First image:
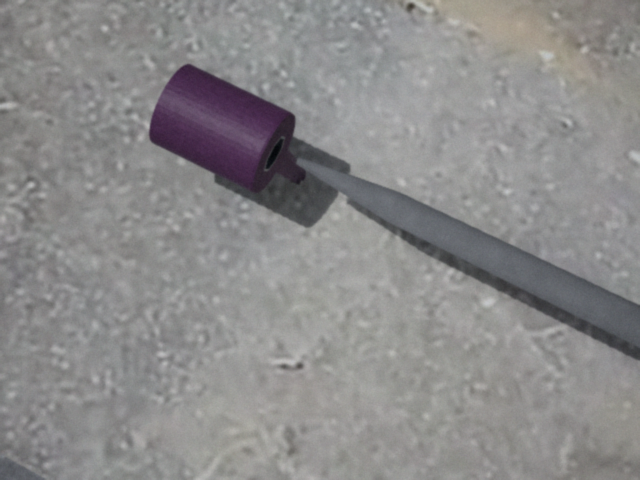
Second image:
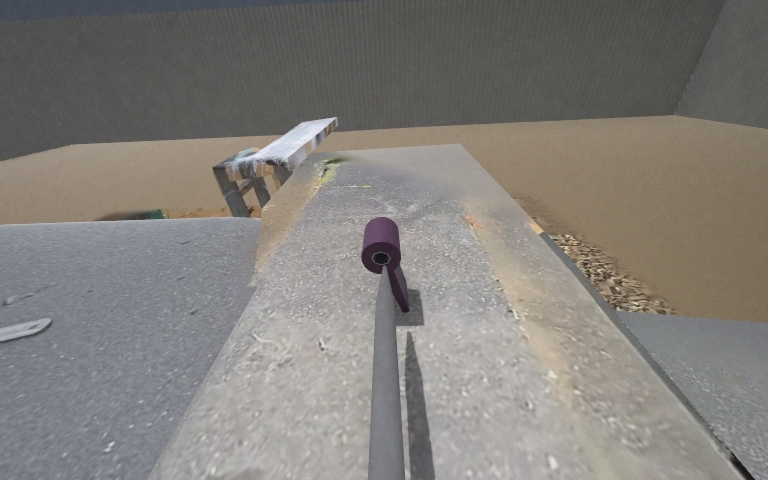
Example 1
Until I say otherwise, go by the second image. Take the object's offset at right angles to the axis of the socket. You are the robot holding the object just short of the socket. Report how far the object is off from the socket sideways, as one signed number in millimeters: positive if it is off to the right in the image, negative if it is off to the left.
+1.9 mm

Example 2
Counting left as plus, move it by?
1.9 mm

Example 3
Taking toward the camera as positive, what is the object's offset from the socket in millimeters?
-1.7 mm

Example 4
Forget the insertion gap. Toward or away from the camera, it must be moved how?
Toward the camera

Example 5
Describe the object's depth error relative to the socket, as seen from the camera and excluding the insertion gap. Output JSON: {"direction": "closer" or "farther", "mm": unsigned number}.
{"direction": "farther", "mm": 1.7}
